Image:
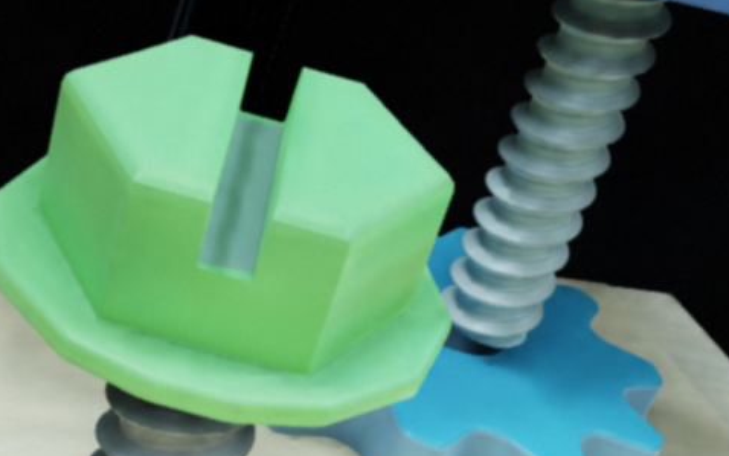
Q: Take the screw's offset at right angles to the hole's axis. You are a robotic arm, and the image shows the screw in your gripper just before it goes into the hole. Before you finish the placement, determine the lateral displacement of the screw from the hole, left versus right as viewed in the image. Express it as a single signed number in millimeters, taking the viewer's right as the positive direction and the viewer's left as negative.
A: +3 mm
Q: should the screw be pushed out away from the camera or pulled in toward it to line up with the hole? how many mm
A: pushed out away from the camera, 1 mm
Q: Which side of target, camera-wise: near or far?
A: Near.
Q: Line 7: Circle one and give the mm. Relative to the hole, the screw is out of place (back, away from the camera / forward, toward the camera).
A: Forward, toward the camera, 1 mm
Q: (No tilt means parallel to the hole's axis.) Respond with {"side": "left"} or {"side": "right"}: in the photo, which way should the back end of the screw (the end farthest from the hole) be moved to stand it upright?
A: {"side": "right"}
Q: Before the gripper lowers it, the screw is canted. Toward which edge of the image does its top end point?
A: Left
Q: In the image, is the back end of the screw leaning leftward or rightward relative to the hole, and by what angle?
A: Leftward, 2°
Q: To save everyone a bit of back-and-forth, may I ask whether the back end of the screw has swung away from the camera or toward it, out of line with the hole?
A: Toward
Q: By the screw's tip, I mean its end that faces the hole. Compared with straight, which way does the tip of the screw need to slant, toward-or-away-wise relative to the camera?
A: Toward the camera
